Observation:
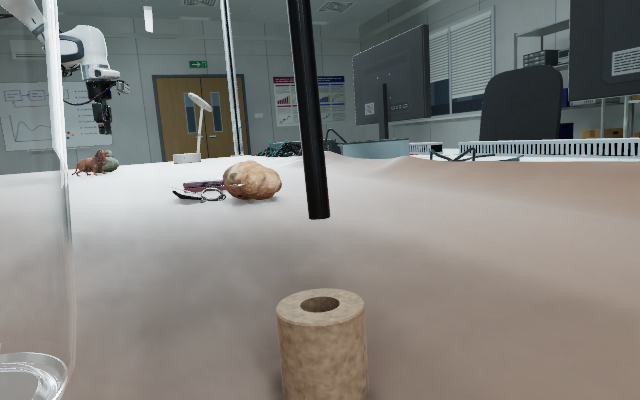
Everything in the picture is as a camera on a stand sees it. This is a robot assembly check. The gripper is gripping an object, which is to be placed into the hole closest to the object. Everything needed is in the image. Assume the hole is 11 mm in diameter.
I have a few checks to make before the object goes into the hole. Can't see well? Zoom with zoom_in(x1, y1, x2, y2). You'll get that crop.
zoom_in(140, 120, 390, 370)
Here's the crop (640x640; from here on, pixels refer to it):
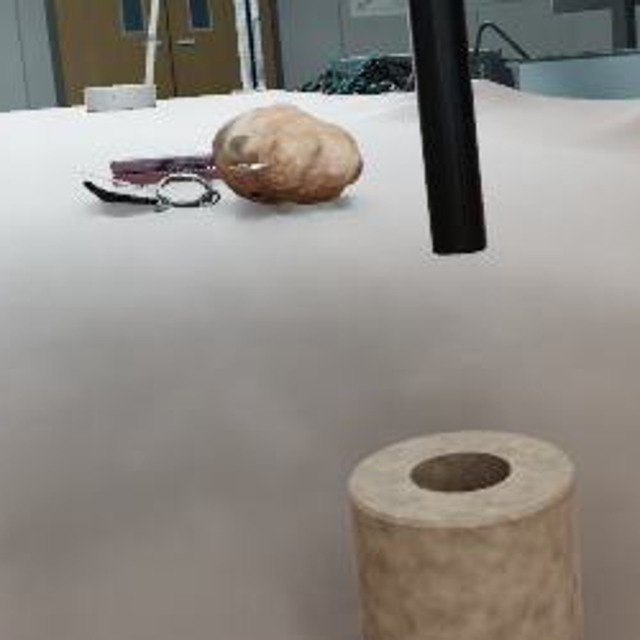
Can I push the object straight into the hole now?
Yes. It's lined up and straight, so push it straight in.
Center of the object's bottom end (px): (460, 249)
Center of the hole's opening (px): (460, 471)
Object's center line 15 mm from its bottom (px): (445, 105)
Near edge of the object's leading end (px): (460, 255)
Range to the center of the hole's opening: 11.9 cm
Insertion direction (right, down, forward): [0.07, 0.99, 0.15]
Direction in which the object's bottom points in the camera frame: [0.10, 0.98, 0.17]
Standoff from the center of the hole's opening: 24.6 mm
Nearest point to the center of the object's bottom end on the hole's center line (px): (444, 248)
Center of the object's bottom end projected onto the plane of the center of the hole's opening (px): (475, 473)
